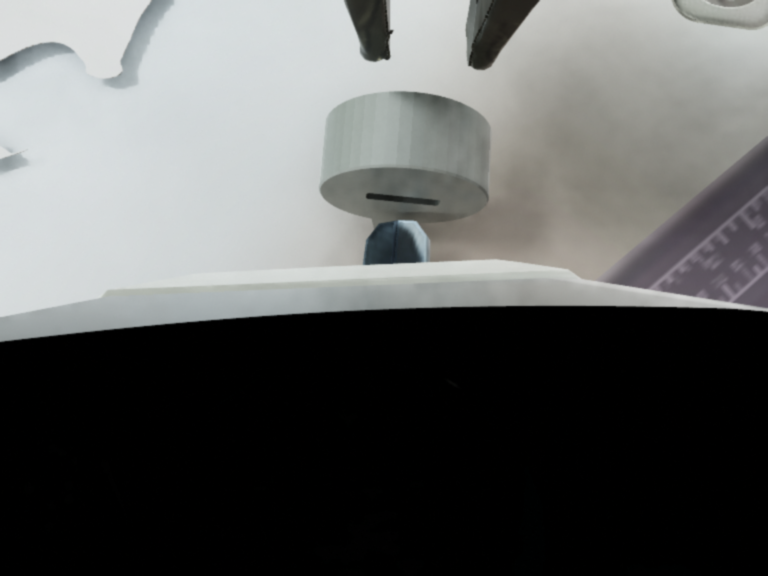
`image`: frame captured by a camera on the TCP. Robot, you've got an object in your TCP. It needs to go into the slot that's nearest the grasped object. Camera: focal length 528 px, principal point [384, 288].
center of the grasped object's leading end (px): [398, 222]
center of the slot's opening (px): [402, 199]
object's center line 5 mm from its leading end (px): [397, 236]
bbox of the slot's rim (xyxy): [365, 192, 441, 205]
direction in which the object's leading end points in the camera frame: [0.07, -0.95, 0.29]
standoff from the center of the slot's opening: 3.4 mm
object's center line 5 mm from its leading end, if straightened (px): [397, 237]
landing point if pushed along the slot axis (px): [399, 212]
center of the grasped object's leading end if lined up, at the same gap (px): [402, 210]
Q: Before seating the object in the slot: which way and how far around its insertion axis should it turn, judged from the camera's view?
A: clockwise 25°
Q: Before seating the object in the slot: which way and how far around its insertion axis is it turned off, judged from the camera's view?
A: counterclockwise 25°
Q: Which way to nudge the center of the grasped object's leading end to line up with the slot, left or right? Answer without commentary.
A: right
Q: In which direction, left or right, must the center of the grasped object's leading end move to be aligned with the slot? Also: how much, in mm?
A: 0.7 mm right
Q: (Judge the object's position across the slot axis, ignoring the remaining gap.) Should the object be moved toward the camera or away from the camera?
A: toward the camera
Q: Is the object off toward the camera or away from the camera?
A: away from the camera
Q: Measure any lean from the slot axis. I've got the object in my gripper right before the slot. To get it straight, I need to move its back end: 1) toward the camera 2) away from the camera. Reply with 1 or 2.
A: 2
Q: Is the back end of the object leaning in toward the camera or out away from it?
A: toward
